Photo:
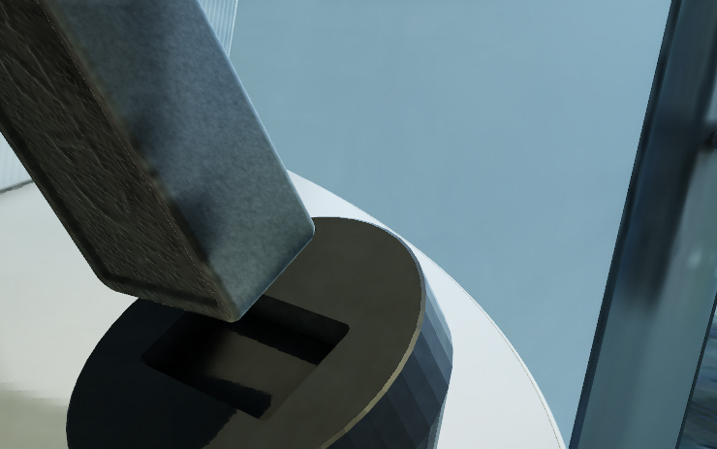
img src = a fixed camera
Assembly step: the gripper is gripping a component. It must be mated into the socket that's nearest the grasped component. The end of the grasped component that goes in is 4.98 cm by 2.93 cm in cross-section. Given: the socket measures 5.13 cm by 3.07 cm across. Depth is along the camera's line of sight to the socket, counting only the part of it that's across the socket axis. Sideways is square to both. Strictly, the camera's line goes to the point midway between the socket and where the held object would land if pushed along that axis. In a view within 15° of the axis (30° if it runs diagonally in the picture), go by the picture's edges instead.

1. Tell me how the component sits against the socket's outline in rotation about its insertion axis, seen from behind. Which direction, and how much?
Counterclockwise, 5 degrees
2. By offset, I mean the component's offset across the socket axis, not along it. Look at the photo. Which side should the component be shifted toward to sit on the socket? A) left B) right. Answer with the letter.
A
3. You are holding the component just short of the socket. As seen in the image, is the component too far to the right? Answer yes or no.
Yes
